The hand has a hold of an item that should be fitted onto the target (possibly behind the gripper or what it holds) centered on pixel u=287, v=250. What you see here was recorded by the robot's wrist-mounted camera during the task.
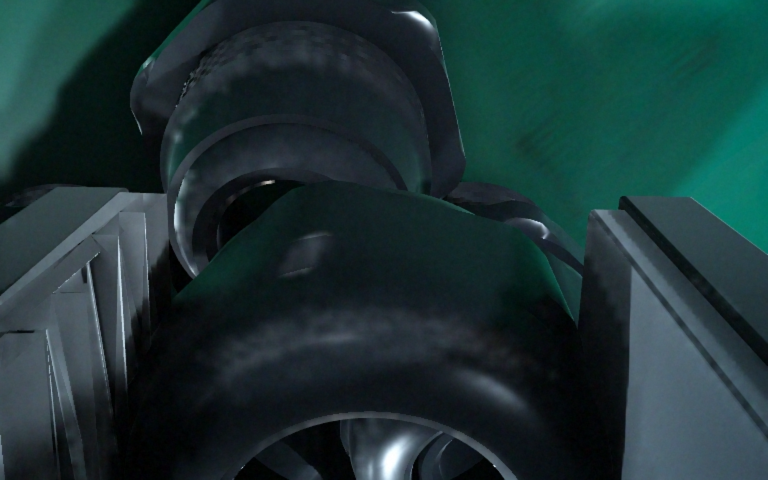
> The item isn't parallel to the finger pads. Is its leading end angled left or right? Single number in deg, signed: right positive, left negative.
-1
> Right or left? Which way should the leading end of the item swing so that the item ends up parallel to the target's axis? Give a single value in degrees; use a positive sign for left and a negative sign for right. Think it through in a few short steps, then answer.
Leading end at (370, 362)
10 mm back along its center line: (369, 420)
If it were straight, that would be at (370, 437)
The difference has a component of 2.5 px left
At about 10.97 px/mm, that's 2.5 / 10.97 = 0.2 mm
Its tail end leans asin(0.2 / 10) = 1° that way, so its leading end points right
Answer: 1
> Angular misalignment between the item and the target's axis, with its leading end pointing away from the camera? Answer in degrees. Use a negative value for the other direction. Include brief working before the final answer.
Leading end at (370, 362)
10 mm back along its center line: (369, 420)
If it were straight, that would be at (370, 437)
The difference has a component of 14.7 px closer to the camera
At about 7.76 px/mm, that's 14.7 / 7.76 = 1.9 mm
Its tail end leans asin(1.9 / 10) = 11° that way, so its leading end points farther from the camera
Answer: 11
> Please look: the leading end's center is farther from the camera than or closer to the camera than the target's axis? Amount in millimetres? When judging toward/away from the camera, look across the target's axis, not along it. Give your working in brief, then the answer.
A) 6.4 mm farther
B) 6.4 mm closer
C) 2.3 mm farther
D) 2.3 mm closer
Leading end at (370, 362), target at (287, 250)
Gap along the axis ≈ 9.8 mm
Pushed straight on, it lands at (369, 302)
Its miss has a component of 47.2 px farther from the camera
Scale that way ≈ 7.43 px/mm
Offset = 47.2 / 7.43 = 6.4 mm
Answer: A
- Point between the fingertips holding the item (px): (372, 341)
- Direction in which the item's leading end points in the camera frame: [-0.01, -0.40, 0.92]
